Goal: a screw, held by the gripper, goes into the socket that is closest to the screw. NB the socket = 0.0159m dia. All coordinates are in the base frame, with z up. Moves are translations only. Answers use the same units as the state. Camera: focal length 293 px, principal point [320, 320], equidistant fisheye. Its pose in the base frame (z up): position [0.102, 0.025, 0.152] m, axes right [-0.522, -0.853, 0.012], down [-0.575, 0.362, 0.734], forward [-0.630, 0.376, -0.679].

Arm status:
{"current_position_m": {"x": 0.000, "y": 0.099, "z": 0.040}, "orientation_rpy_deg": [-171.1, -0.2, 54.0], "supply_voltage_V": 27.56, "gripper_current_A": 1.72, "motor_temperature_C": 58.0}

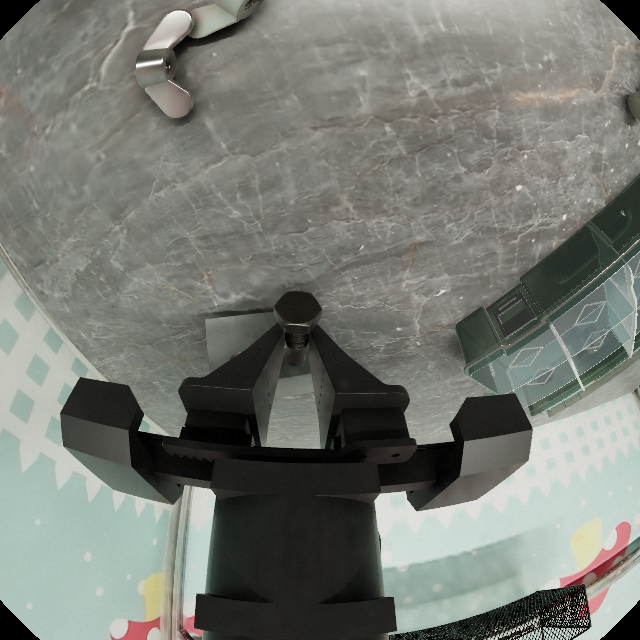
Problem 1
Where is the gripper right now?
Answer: {"x": 0.000, "y": 0.099, "z": 0.040}
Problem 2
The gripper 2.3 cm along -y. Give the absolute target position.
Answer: {"x": 0.000, "y": 0.076, "z": 0.040}
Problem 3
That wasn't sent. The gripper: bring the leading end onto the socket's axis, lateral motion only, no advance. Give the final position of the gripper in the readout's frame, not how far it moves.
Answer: {"x": 0.000, "y": 0.099, "z": 0.039}
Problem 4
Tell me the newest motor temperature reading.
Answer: 58.0 C
